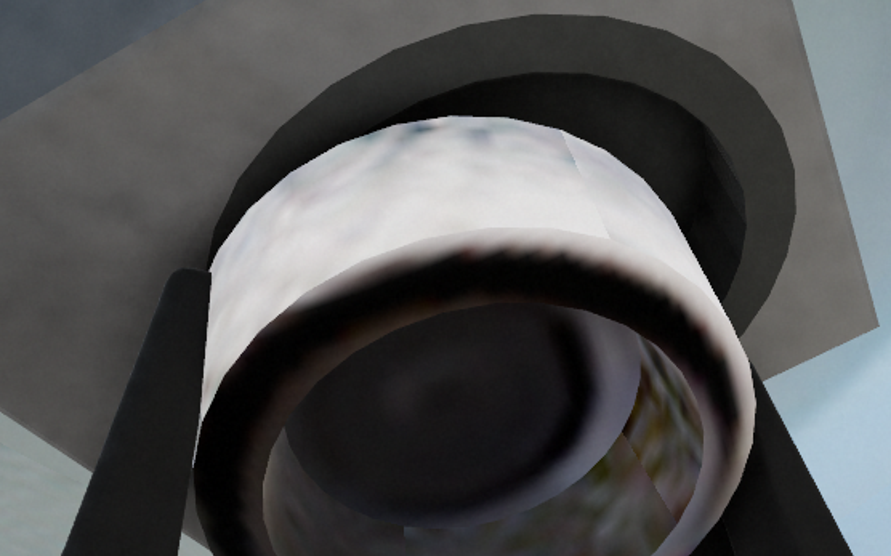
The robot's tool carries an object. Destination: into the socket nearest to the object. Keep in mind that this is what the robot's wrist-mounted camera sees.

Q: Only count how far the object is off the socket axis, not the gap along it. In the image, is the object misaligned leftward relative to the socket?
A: Yes
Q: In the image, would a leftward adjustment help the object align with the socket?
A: No
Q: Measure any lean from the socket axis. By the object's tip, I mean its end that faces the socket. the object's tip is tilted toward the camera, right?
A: no
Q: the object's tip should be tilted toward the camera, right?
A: yes
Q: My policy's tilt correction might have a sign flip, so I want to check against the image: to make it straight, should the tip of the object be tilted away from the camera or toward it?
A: The tip should be tilted toward the camera.
